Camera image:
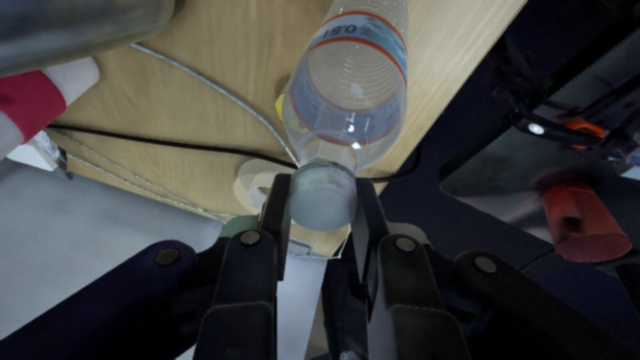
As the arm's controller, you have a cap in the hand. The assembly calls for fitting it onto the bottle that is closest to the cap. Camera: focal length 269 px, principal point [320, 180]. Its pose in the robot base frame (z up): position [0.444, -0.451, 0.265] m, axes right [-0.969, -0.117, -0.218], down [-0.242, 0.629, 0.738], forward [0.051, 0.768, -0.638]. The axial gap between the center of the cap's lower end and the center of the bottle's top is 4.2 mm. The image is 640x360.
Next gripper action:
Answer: Tilt the cap's rear end 11° left and 9° to the far side, pivoting on its leading end. Shift the cap 3.3 mm to the near side. Then guide it straight on.

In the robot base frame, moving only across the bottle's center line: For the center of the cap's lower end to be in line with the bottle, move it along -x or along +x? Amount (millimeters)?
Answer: +x, 0.6 mm

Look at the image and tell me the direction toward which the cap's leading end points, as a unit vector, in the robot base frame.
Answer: [0.20, 0.15, -0.97]

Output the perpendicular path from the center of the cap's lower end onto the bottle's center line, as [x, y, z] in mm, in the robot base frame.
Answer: [0.6, -3.3, 0.0]

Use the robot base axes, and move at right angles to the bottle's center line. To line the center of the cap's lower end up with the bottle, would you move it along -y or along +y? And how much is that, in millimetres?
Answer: -y, 3.3 mm
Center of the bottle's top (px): [324, 175]
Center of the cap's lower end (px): [322, 188]
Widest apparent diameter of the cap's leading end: 70 px
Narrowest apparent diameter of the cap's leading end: 50 px
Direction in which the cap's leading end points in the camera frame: [0.00, -0.67, 0.74]
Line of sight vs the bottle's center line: 49°
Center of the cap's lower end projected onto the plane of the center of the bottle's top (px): [324, 180]
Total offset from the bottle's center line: 3.3 mm
